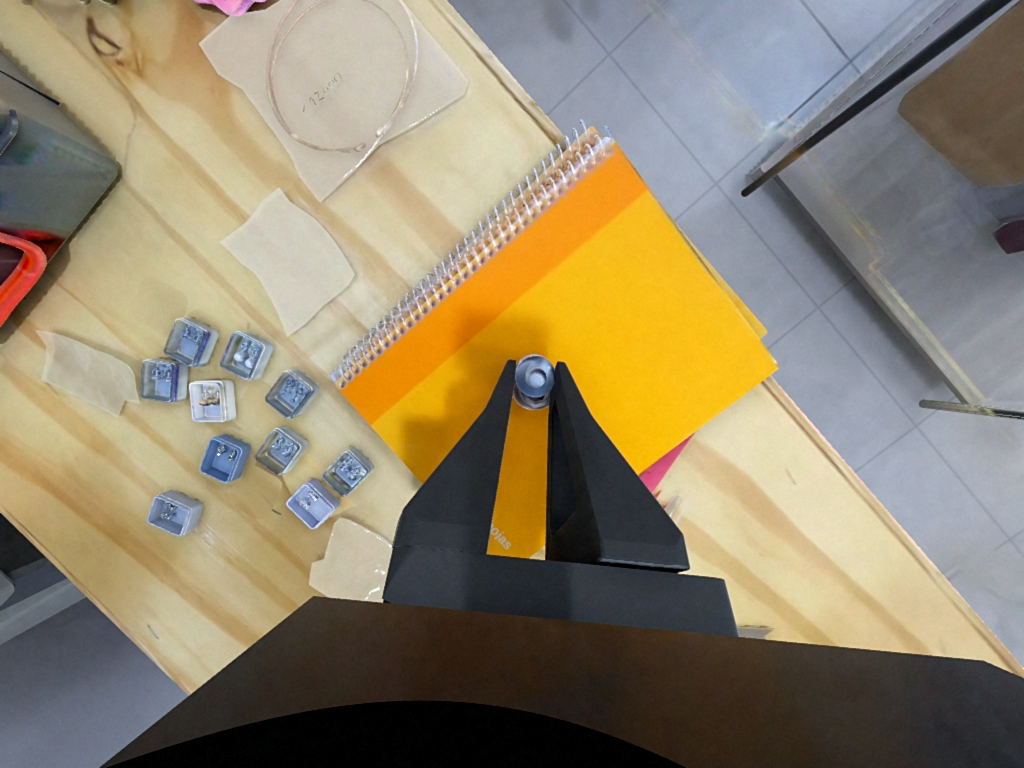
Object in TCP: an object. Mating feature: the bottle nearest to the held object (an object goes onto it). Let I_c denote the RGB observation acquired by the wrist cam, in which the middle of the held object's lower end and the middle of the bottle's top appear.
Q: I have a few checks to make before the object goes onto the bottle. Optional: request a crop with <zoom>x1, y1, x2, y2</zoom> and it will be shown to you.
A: <zoom>470, 320, 580, 430</zoom>
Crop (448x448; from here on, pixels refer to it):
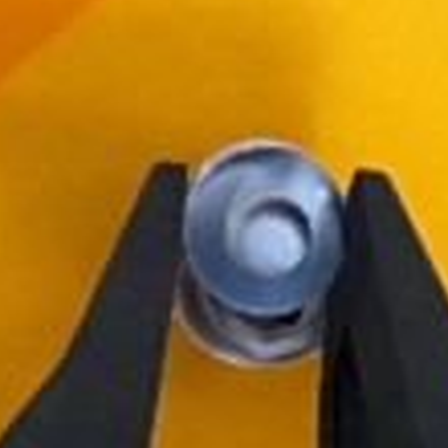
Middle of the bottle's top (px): (270, 296)
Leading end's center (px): (261, 224)
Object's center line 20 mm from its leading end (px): (275, 236)
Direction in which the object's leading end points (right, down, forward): [0.01, -0.08, 1.00]

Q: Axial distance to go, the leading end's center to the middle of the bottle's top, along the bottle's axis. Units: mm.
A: Unclear from nearly end-on: about 0 to 9 mm. A side view would settle it.
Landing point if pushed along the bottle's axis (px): (260, 223)

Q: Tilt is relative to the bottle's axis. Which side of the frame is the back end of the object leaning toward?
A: Right

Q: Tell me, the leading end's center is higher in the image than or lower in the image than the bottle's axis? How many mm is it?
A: Higher, 8 mm

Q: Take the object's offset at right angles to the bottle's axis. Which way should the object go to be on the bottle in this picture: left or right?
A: right

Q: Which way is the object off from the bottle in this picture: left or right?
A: left
